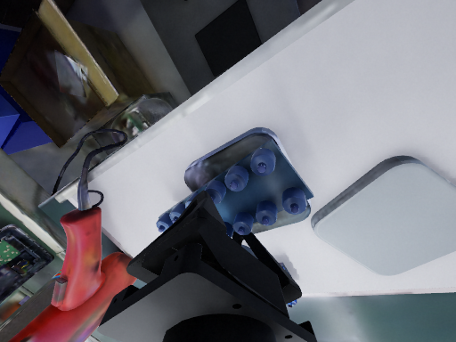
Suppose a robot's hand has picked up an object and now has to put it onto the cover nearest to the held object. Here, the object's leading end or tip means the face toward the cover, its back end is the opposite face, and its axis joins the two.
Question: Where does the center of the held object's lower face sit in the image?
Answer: (223, 205)
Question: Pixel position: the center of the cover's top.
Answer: (244, 195)
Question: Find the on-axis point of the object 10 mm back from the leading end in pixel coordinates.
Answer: (220, 211)
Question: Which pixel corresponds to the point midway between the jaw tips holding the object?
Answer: (221, 211)
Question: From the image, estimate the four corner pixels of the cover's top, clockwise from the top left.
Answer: (176, 174), (267, 124), (317, 218), (229, 241)
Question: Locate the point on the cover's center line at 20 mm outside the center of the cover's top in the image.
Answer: (241, 206)
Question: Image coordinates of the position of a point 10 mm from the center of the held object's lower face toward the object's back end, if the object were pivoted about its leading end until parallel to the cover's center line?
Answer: (220, 211)
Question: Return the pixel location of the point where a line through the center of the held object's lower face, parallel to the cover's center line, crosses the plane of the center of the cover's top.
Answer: (226, 196)
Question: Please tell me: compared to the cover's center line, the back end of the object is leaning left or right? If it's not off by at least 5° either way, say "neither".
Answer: neither
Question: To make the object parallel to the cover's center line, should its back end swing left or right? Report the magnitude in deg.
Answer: right, 2°
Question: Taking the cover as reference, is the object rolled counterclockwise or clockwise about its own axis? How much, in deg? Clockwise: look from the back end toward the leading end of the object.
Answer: counterclockwise, 8°
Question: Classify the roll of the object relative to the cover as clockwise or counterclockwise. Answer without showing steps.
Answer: counterclockwise
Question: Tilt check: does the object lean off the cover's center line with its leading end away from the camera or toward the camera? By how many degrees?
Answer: toward, 1°
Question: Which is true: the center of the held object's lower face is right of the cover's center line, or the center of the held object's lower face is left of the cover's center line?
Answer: left
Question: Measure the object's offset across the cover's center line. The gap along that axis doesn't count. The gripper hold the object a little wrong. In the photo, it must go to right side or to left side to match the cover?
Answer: Right side
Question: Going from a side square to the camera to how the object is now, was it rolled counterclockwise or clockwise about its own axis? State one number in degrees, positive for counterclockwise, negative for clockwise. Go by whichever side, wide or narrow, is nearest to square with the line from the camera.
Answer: -29
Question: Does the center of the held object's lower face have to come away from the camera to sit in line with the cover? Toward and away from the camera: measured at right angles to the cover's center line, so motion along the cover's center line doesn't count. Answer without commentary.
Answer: no
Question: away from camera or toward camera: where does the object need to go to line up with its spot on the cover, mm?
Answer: toward camera, 10 mm
